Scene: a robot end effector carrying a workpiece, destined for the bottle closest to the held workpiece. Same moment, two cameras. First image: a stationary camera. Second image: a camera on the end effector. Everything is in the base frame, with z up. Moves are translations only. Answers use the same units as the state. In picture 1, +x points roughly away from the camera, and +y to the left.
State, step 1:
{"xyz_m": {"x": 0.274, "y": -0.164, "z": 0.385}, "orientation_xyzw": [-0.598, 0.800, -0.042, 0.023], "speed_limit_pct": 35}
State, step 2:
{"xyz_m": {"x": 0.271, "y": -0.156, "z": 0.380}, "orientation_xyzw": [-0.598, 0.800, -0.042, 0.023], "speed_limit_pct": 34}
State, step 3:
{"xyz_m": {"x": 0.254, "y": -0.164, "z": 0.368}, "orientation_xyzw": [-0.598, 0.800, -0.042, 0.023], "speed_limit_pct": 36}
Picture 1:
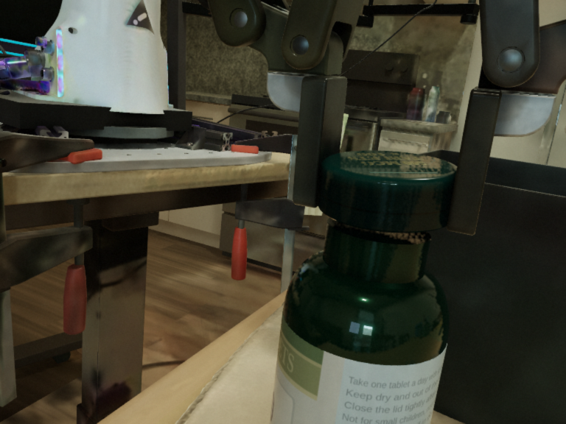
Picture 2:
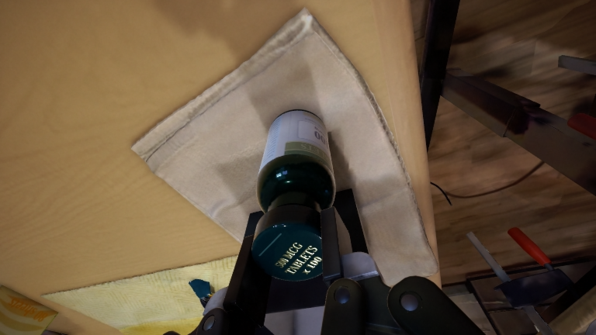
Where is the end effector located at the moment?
{"x": 0.254, "y": -0.164, "z": 0.368}
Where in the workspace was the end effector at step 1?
{"x": 0.274, "y": -0.164, "z": 0.385}
